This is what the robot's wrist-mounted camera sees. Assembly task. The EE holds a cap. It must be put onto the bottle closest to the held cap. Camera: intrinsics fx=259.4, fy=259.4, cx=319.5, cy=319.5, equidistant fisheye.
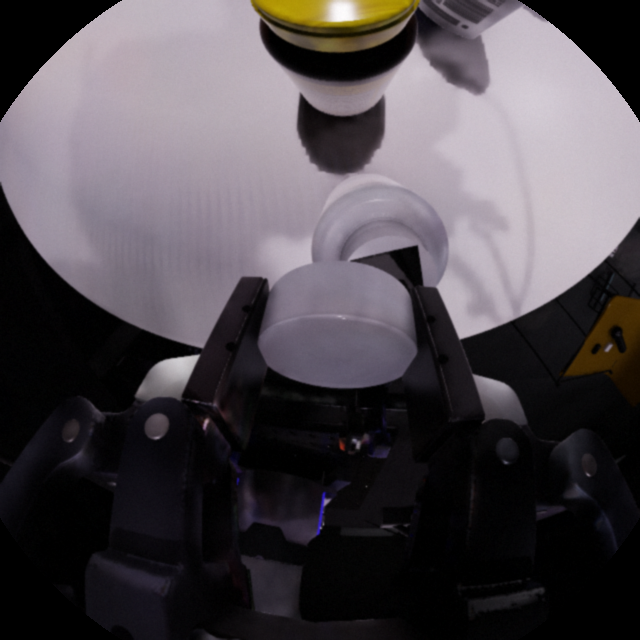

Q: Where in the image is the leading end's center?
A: (339, 313)

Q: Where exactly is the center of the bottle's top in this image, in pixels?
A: (390, 282)

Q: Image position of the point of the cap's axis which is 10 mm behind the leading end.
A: (337, 346)

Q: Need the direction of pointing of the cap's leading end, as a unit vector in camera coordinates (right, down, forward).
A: [0.09, -0.83, 0.55]

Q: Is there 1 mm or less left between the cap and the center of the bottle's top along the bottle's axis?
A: No

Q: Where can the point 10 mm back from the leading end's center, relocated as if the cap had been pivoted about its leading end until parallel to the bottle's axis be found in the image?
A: (338, 337)

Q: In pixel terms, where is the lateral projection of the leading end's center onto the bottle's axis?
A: (397, 308)

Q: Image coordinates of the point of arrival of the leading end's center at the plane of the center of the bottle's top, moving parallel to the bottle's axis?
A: (341, 288)

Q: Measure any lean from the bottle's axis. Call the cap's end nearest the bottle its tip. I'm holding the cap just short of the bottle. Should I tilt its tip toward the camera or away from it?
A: Away from the camera.

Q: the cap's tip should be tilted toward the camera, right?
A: no

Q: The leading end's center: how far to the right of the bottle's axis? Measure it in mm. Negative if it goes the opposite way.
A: -15.8

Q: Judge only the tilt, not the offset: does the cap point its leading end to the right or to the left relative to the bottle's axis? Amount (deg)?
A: 4° right

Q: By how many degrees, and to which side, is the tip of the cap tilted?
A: 4° to the right
